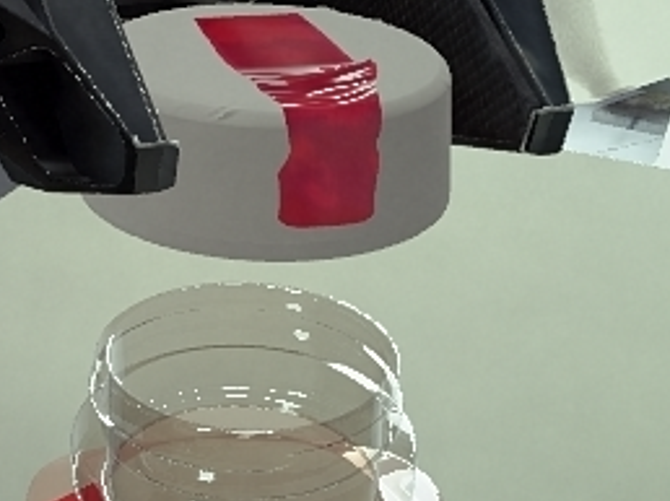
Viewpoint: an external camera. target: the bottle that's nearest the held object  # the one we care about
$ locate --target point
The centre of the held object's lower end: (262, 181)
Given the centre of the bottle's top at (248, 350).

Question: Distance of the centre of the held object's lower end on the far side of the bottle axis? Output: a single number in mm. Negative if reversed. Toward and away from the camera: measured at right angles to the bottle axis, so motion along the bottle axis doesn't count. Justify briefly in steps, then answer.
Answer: Bottom at (262, 181), bottle at (248, 350)
Gap along the axis ≈ 22.0 mm
Pushed straight on, it lands at (252, 357)
Its miss has a component of 6.8 px towards the camera
Scale that way ≈ 4.37 px/mm
Offset = 6.8 / 4.37 = 1.6 mm
Answer: -1.6
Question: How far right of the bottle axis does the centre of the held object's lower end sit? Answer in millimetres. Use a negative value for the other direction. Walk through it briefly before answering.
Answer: Bottom at (262, 181), bottle at (248, 350)
Gap along the axis ≈ 22.0 mm
Pushed straight on, it lands at (252, 357)
Its miss has a component of 5.2 px right
Scale that way ≈ 8.68 px/mm
Offset = 5.2 / 8.68 = 0.6 mm
Answer: 0.6
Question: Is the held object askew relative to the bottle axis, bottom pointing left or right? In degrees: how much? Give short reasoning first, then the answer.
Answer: Bottom at (262, 181)
10 mm back along its center line: (266, 94)
If it were straight, that would be at (267, 94)
The difference has a component of 0.1 px left
At about 9.47 px/mm, that's 0.1 / 9.47 = 0.0 mm
Its top leans asin(0.0 / 10) = 0° that way
Answer: 0 degrees
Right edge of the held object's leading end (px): (448, 191)
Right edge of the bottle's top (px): (401, 358)
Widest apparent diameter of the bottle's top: 306 px
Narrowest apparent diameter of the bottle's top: 153 px
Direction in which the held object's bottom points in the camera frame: [-0.03, 0.91, 0.41]
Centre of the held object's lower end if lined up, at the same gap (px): (257, 175)
